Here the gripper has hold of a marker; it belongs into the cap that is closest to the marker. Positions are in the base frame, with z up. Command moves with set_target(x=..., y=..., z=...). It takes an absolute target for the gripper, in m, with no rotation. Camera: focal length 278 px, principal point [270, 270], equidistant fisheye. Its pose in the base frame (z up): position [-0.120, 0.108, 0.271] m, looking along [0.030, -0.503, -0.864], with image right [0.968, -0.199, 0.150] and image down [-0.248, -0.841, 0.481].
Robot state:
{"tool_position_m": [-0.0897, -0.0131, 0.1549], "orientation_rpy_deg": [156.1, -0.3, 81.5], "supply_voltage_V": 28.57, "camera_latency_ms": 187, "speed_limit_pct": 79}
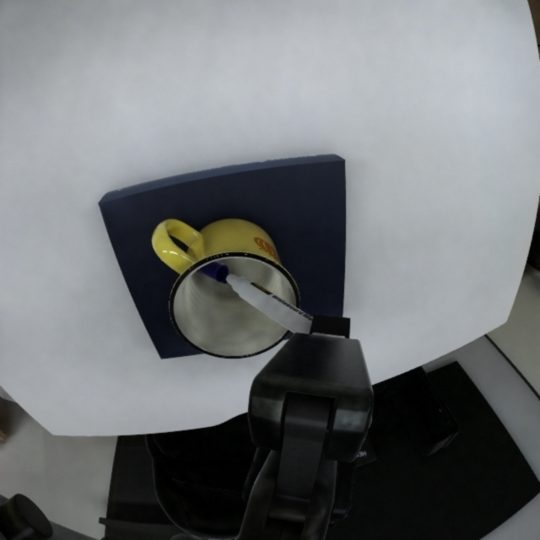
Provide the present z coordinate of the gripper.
0.1549

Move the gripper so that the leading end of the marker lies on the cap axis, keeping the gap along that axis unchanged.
set_target(x=-0.0876, y=-0.0166, z=0.1525)
